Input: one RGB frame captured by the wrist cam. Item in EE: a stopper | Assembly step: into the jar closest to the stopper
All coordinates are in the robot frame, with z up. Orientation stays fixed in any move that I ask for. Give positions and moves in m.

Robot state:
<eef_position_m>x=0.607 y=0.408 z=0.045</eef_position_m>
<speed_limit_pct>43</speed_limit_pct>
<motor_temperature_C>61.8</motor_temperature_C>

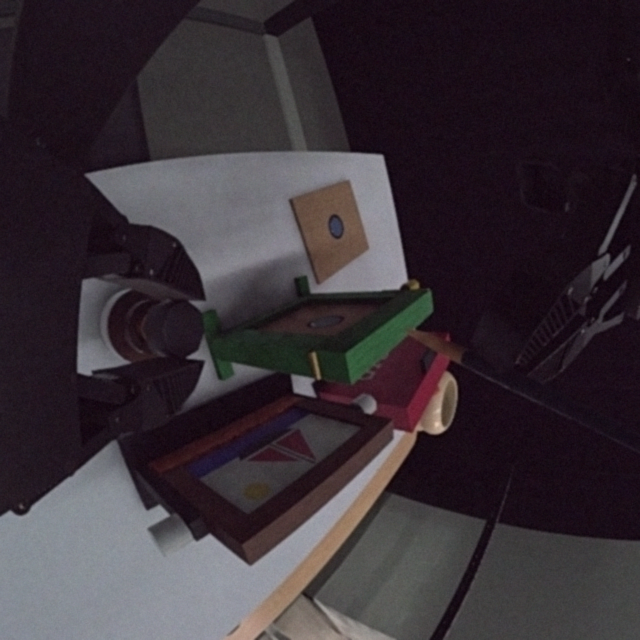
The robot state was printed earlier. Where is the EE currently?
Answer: x=0.607 y=0.408 z=0.045
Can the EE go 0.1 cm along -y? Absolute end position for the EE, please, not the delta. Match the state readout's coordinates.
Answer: x=0.607 y=0.407 z=0.045
